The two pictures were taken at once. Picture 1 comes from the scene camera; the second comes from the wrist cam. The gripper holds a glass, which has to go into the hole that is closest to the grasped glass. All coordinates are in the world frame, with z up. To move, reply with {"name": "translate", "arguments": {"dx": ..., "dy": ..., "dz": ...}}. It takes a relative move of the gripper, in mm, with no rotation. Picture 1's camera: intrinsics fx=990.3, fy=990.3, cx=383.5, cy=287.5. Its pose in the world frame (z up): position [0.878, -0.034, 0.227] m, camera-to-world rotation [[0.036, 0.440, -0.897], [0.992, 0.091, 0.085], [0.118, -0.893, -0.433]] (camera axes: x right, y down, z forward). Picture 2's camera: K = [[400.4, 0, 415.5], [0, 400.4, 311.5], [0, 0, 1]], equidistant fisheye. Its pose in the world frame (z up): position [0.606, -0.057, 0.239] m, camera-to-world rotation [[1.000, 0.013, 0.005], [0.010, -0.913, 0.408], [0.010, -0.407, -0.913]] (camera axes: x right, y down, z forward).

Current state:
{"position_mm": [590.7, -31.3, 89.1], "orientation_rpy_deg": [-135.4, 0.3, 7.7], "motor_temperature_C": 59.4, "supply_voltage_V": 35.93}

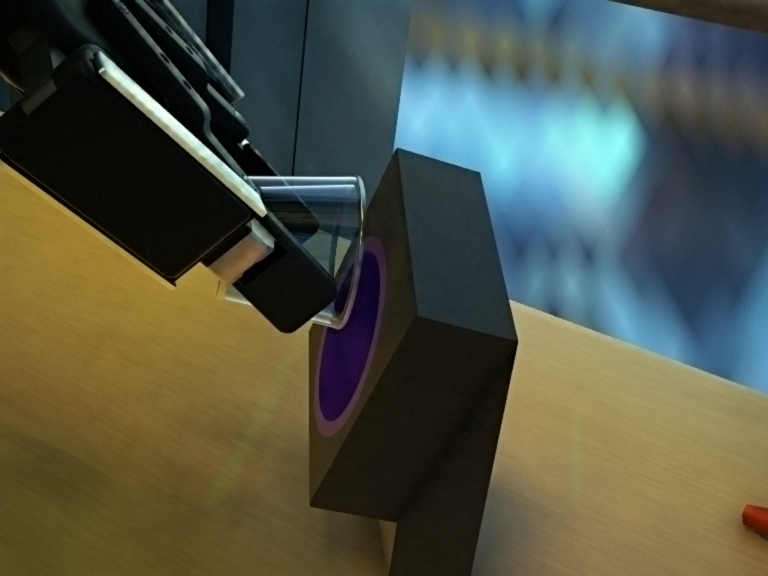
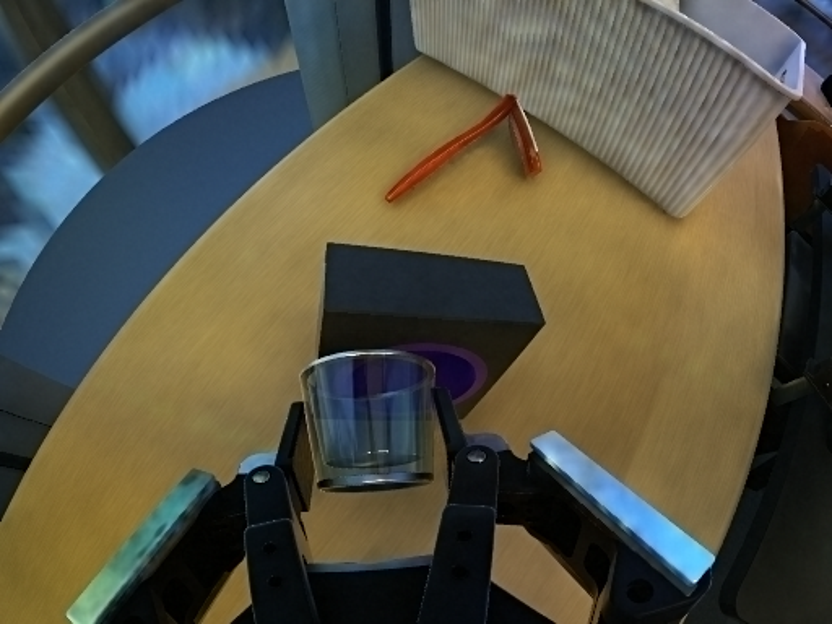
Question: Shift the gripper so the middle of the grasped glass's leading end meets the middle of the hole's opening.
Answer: {"name": "translate", "arguments": {"dx": 15.6, "dy": 1.9, "dz": -21.4}}
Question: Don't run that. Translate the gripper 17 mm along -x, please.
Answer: {"name": "translate", "arguments": {"dx": -17.0, "dy": 0.0, "dz": 0.0}}
